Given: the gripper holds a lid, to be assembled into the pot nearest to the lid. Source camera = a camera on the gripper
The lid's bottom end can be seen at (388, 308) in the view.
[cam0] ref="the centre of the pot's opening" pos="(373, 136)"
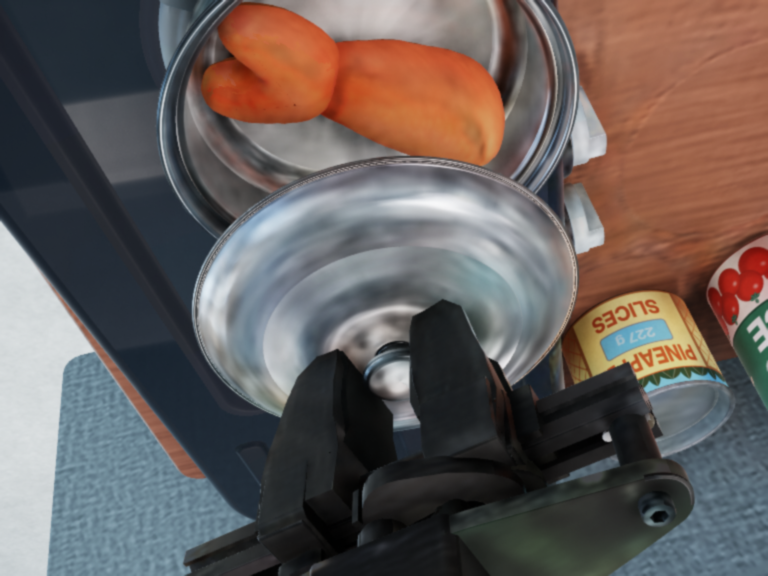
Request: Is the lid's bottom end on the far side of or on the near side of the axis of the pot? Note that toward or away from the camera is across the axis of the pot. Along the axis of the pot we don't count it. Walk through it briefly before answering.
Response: Leading end at (388, 308), pot at (373, 136)
Gap along the axis ≈ 26.5 mm
Pushed straight in, it lands at (370, 232)
Its miss has a component of 92.5 px to the far side
Scale that way ≈ 2.87 px/mm
Offset = 92.5 / 2.87 = 32.2 mm
So: Far side
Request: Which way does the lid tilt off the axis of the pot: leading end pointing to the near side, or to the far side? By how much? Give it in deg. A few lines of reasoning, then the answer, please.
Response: If it were straight, the lid would be seen about 52° from end-on
It's seen about 47° from end-on
Its back end leans 52 - 47 = 5° to the near side, so its leading end points to the far side
So: Far side, 5°
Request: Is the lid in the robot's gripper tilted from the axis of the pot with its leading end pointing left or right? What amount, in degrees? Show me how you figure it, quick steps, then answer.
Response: Leading end at (388, 308)
20 mm back along its center line: (398, 370)
If it were straight, that would be at (403, 374)
The difference has a component of 3.4 px left
At about 4.29 px/mm, that's 3.4 / 4.29 = 0.8 mm
Its back end leans asin(0.8 / 20) = 2° that way, so its leading end points right
So: Right, 2°
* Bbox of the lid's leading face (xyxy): [193, 152, 575, 423]
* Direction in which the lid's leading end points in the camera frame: [-0.12, -0.70, 0.70]
